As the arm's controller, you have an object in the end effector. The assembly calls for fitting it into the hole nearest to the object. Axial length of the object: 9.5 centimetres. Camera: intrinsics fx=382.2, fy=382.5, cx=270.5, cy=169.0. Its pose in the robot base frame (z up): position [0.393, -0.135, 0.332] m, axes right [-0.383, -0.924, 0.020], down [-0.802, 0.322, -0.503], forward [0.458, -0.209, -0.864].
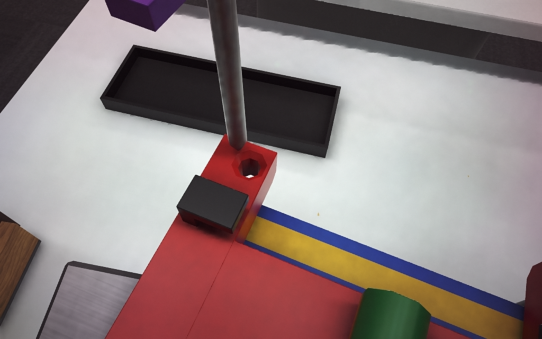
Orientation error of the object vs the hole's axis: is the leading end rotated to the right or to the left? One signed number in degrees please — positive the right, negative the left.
+1

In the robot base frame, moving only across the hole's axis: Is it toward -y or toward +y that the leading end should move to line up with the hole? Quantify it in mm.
-y, 1.3 mm

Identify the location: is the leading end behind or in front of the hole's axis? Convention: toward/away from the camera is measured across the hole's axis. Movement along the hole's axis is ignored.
Behind

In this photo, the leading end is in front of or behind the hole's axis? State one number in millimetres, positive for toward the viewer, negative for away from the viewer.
-6.2

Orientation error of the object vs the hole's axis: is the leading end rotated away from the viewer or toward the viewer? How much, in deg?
Toward, 1°

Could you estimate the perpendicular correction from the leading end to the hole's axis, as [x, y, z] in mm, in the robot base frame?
[-6.9, -1.3, 0.0]

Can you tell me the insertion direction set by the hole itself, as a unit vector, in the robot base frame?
[0.00, 0.00, -1.00]

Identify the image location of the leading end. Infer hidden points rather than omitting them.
(238, 148)

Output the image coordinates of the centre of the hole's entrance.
(249, 164)

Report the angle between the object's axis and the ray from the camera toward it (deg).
35°

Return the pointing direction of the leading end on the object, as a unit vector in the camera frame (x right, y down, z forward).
[-0.01, 0.52, 0.85]

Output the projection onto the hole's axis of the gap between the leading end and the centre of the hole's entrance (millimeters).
1.3 mm
